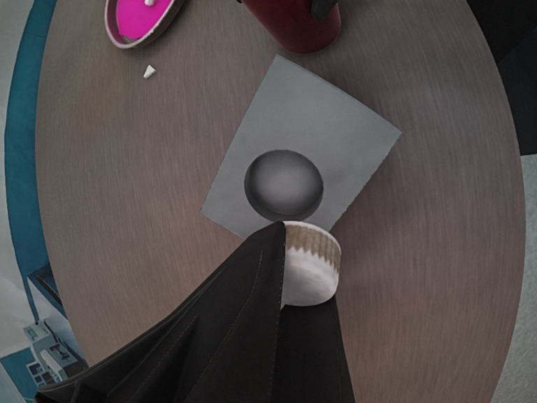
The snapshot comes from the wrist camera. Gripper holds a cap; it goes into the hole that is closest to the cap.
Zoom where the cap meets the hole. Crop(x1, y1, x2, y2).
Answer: crop(210, 150, 460, 400)
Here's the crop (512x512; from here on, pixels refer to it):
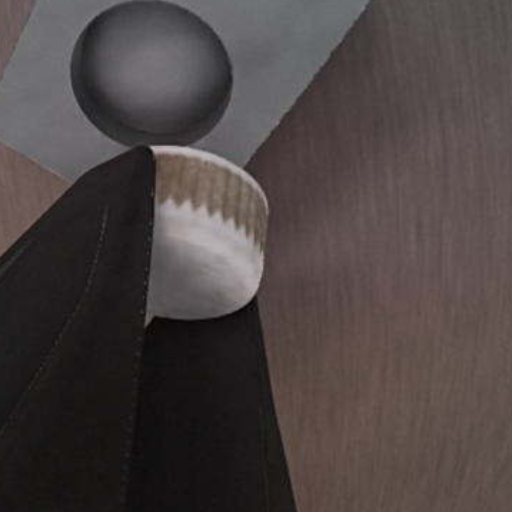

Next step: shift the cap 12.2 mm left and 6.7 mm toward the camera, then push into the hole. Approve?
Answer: Not yet. Tilt the cap's tail end 17° toward the camera, pivoting on its leading end. Then make that move, and guide it straight in.
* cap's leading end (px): (179, 205)
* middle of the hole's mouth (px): (149, 80)
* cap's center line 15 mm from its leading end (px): (163, 281)
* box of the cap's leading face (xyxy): [93, 144, 268, 252]
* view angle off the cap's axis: 54°
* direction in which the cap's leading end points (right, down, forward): [0.23, -0.67, 0.70]
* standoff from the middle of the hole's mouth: 31.1 mm
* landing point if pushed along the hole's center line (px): (195, 121)
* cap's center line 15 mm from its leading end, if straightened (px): (167, 264)
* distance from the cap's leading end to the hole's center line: 13.9 mm
